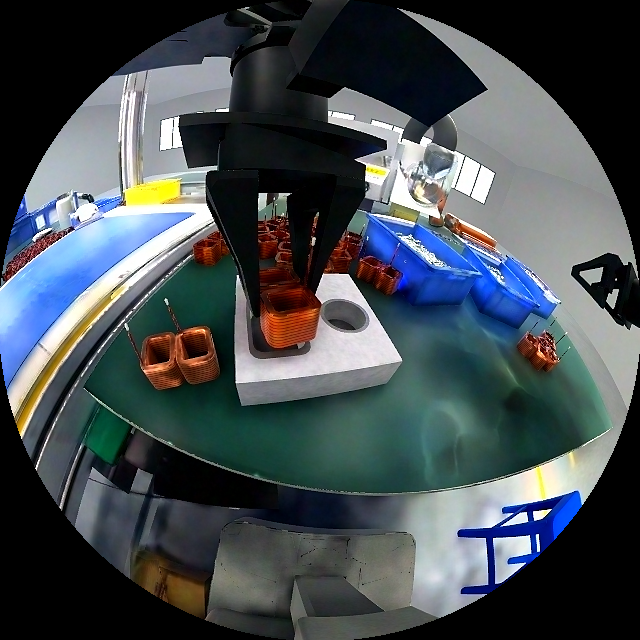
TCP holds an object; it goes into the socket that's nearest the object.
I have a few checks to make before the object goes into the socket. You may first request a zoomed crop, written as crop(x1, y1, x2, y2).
crop(210, 220, 410, 420)
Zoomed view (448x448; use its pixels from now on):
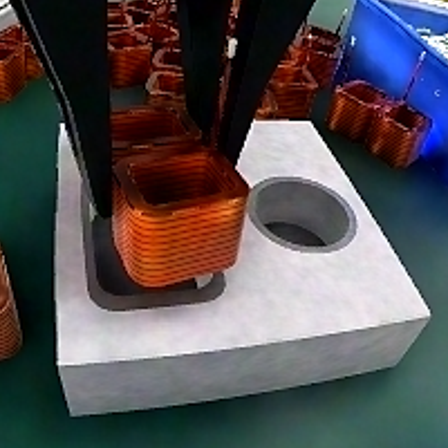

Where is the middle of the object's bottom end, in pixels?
(156, 216)

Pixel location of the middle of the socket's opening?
(144, 220)

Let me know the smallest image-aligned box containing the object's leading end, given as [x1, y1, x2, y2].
[92, 164, 237, 287]

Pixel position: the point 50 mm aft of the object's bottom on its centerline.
(166, 46)

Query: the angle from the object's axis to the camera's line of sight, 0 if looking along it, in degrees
52.1 degrees

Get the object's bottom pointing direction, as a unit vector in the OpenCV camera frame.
[-0.14, 0.78, 0.61]

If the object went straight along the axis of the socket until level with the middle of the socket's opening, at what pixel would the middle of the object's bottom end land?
(156, 227)

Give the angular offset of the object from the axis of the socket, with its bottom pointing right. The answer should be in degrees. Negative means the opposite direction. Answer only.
1.5

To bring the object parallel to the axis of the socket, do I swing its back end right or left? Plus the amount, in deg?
Right, 1.5 degrees

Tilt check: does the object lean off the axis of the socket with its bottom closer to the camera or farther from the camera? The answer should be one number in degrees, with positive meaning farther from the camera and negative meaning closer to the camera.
-4.2

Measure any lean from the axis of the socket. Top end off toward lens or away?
away

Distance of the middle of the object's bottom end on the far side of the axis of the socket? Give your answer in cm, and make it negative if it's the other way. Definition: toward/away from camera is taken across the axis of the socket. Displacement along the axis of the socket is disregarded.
-0.29

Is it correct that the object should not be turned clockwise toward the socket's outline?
No

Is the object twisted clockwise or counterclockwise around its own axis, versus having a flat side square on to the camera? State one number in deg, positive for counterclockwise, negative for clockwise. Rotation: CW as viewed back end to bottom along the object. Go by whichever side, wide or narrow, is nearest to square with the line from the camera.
20.4

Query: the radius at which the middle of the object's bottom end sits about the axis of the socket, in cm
0.46 cm
